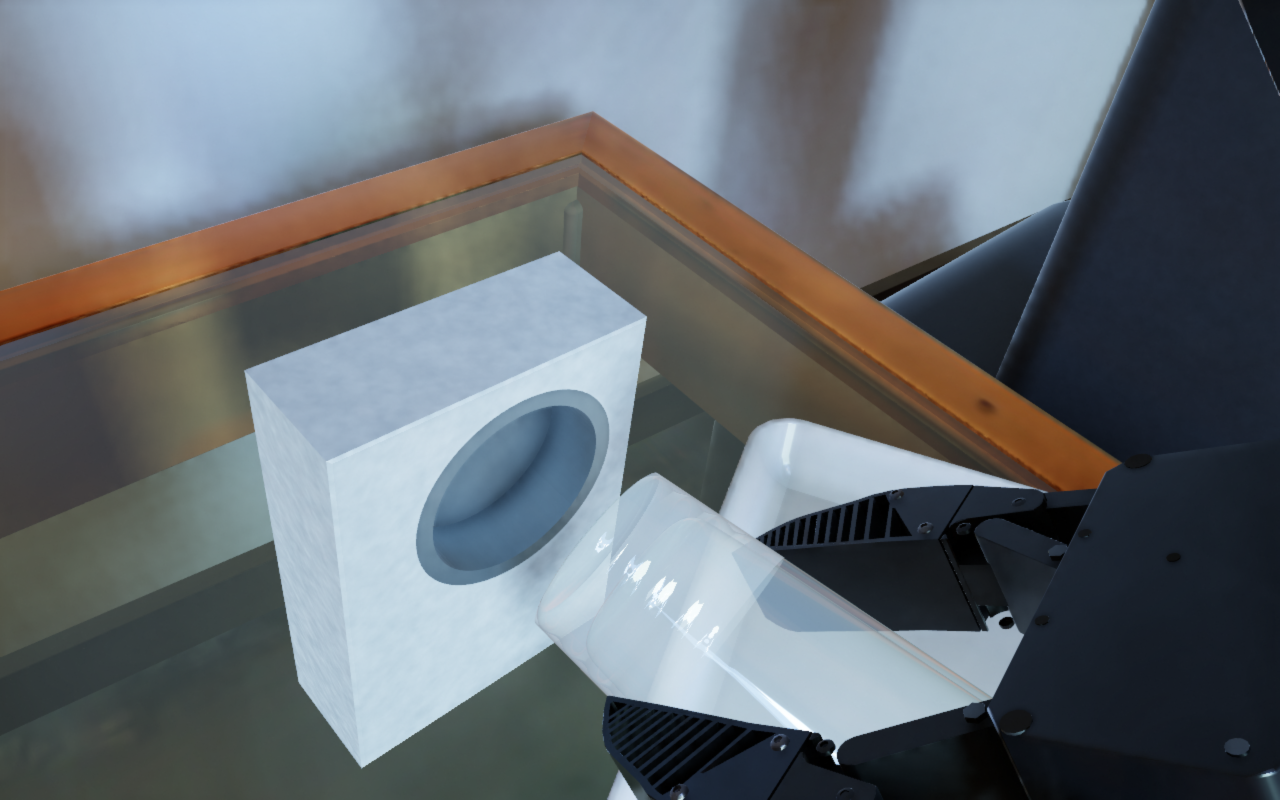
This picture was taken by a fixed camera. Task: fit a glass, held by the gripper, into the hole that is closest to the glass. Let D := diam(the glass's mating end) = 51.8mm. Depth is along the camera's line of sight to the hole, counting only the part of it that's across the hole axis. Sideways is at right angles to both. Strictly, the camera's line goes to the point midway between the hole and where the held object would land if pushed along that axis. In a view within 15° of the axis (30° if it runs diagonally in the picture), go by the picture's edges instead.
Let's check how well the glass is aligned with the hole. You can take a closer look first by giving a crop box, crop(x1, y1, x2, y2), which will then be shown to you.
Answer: crop(310, 200, 910, 800)
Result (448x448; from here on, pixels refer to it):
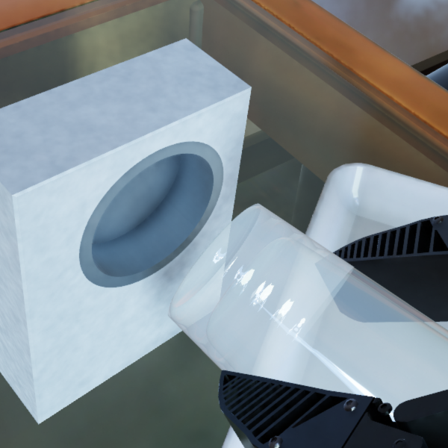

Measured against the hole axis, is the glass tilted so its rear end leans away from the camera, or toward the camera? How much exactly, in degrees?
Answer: Away, 17°

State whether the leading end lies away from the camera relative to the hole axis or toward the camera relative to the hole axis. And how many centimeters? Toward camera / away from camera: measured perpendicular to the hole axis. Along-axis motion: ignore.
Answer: Away, 0.24 cm

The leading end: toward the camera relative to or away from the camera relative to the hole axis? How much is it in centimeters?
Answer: Away, 0.24 cm

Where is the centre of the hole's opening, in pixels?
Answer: x=155, y=216

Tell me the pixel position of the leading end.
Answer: x=213, y=258

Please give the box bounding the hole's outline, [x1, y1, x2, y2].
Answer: [91, 153, 213, 276]

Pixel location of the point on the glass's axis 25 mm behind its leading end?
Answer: x=270, y=305

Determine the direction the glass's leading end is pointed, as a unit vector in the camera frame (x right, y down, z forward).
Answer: [-0.77, -0.59, 0.23]

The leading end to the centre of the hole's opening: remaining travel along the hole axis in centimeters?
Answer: 2.71 cm

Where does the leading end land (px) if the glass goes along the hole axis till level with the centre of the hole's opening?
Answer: x=165, y=212
